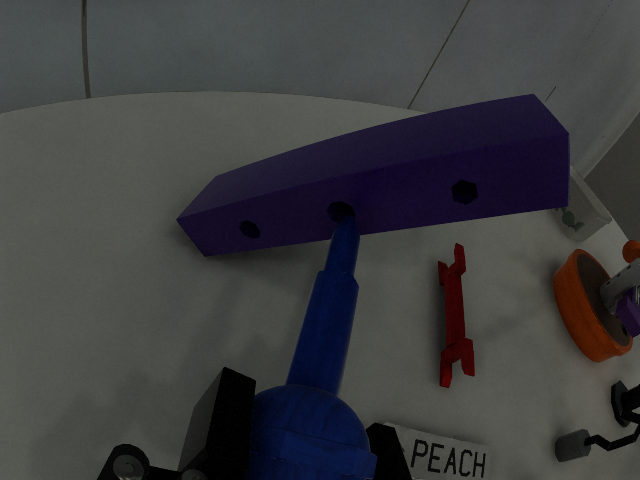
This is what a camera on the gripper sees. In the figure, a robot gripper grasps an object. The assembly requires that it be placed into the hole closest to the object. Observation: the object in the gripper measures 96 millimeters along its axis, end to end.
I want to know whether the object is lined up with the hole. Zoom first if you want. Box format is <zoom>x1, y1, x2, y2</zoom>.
<zoom>290, 170, 420, 300</zoom>
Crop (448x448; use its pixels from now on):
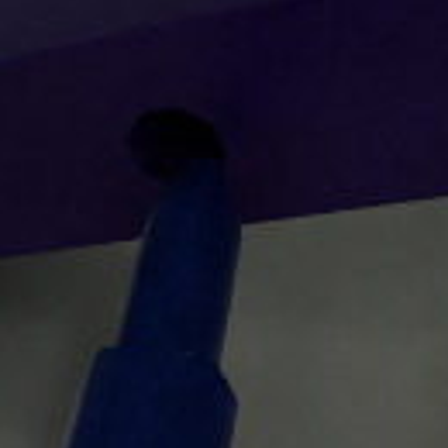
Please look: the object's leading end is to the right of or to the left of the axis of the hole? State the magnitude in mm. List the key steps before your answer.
Leading end at (206, 169), hole at (176, 148)
Gap along the axis ≈ 4.4 mm
Pushed straight in, it lands at (215, 143)
Its miss has a component of 35.3 px to the right
Scale that way ≈ 9.25 px/mm
Offset = 35.3 / 9.25 = 3.8 mm
Answer: Right, 3.8 mm
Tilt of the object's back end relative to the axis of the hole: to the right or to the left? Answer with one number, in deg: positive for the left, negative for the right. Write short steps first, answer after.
Leading end at (206, 169)
30 mm back along its center line: (156, 402)
If it were straight, that would be at (127, 387)
The difference has a component of 32.7 px to the right
At about 11.61 px/mm, that's 32.7 / 11.61 = 2.8 mm
Its back end leans asin(2.8 / 30) = 5° that way, so its leading end points to the left
Answer: -5
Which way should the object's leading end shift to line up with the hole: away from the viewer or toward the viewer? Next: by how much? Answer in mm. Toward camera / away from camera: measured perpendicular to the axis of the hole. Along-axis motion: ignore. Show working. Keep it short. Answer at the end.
Leading end at (206, 169), hole at (176, 148)
Gap along the axis ≈ 4.4 mm
Pushed straight in, it lands at (215, 143)
Its miss has a component of 18.2 px toward the viewer
Scale that way ≈ 7.05 px/mm
Offset = 18.2 / 7.05 = 2.6 mm
Answer: Away, 2.6 mm
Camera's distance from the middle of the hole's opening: 12.0 cm
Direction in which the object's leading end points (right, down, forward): [0.21, -0.71, 0.67]
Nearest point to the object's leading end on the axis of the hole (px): (165, 173)
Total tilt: 6°
